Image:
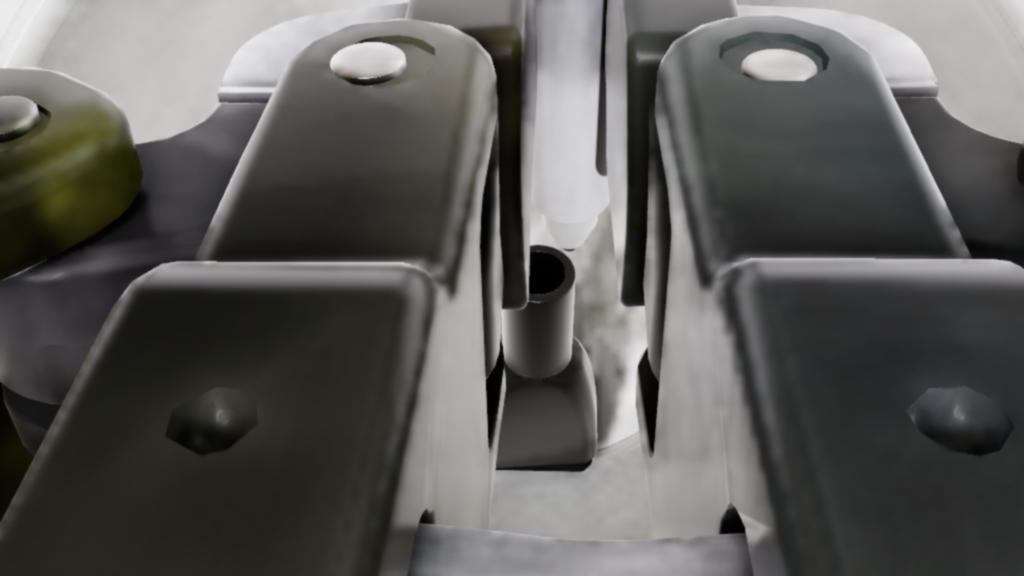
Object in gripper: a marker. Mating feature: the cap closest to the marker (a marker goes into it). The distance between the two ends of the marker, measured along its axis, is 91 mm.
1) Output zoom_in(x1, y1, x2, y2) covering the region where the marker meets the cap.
zoom_in(440, 120, 810, 490)
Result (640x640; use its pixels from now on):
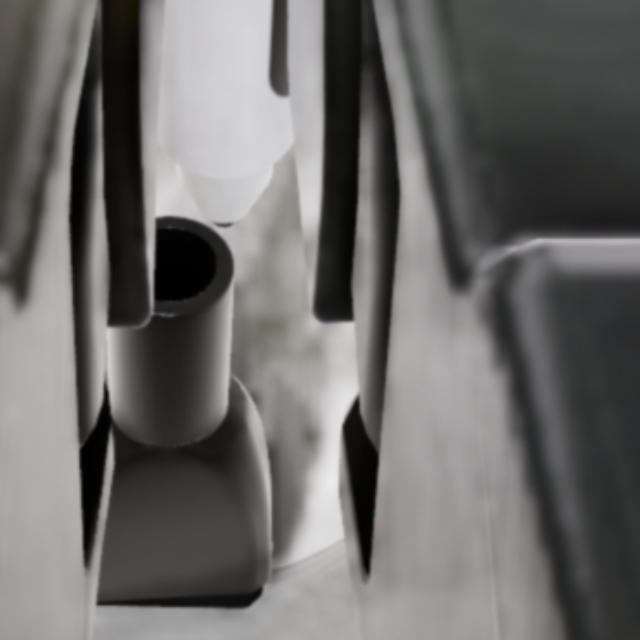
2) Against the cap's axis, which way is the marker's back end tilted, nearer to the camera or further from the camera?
Nearer
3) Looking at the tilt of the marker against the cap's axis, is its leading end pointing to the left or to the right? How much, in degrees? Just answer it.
Right, 1°
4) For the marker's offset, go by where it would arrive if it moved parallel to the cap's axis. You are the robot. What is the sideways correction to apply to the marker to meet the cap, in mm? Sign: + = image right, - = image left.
-4.0 mm
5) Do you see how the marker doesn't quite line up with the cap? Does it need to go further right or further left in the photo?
It needs to go further left.
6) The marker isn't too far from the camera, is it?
No, it isn't.
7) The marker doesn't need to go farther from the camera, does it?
Yes, it does.
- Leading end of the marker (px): (223, 225)
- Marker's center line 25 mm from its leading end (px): (226, 39)
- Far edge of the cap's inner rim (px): (170, 227)
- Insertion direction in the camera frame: [0.01, 0.62, 0.78]
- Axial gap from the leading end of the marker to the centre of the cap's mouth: 8.4 mm
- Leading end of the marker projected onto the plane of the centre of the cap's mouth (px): (220, 295)
